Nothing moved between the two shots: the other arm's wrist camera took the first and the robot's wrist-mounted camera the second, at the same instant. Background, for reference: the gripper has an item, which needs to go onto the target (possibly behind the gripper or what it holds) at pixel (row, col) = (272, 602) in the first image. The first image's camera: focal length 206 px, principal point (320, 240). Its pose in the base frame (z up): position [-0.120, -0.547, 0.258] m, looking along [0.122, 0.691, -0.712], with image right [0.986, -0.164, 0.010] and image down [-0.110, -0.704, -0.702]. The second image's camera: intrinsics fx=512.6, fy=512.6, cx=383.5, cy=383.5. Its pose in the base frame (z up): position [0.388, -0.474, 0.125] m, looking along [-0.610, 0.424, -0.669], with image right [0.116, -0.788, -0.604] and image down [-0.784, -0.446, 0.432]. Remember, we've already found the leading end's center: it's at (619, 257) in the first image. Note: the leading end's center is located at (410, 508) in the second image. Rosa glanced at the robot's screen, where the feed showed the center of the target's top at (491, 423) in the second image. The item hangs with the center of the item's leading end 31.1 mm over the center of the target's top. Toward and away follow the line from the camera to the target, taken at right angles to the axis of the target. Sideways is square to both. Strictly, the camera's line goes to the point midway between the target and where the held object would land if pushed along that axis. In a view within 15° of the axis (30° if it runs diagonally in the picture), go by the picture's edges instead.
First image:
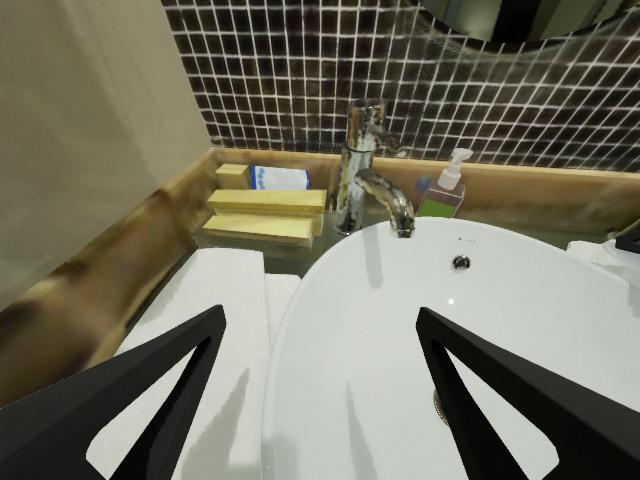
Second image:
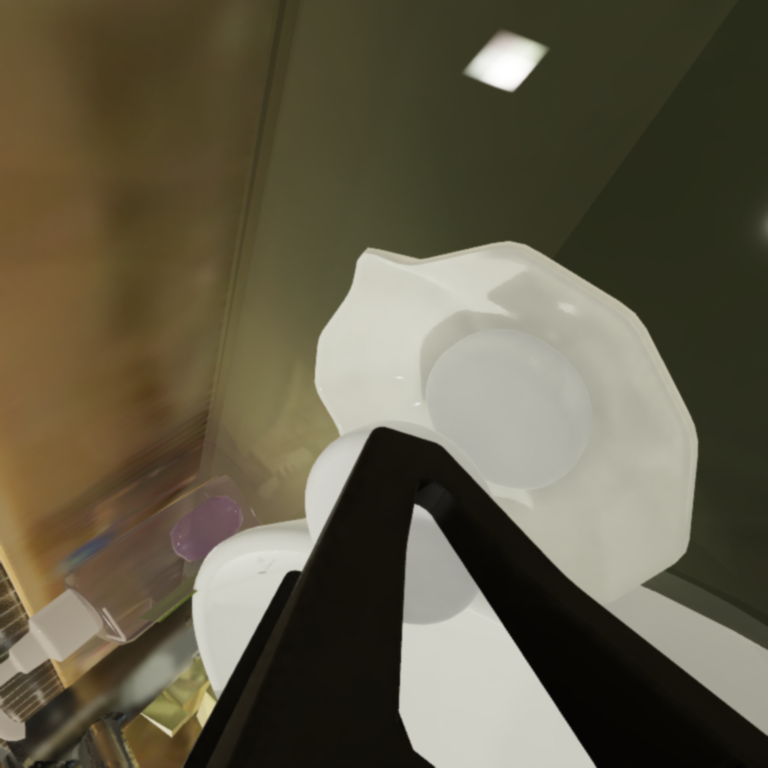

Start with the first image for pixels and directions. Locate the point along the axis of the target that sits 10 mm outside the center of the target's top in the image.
(609, 268)
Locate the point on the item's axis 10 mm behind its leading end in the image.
(629, 252)
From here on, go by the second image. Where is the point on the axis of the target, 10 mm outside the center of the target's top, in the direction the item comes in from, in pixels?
(472, 443)
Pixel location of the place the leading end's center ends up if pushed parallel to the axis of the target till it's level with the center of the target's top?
(476, 439)
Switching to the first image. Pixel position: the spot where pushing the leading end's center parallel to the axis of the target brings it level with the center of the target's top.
(596, 271)
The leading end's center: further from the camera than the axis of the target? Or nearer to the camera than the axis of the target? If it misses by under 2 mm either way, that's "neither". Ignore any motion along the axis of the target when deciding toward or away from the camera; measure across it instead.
nearer
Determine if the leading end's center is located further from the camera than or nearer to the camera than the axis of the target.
nearer
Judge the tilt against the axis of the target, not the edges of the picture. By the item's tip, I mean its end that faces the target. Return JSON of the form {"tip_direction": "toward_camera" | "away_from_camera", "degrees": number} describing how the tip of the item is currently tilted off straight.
{"tip_direction": "toward_camera", "degrees": 14}
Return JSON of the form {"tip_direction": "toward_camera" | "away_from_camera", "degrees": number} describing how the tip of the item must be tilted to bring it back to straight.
{"tip_direction": "away_from_camera", "degrees": 14}
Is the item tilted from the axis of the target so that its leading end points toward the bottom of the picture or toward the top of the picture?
up
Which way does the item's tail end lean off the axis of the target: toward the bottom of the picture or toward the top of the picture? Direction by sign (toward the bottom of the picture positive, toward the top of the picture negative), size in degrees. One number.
7
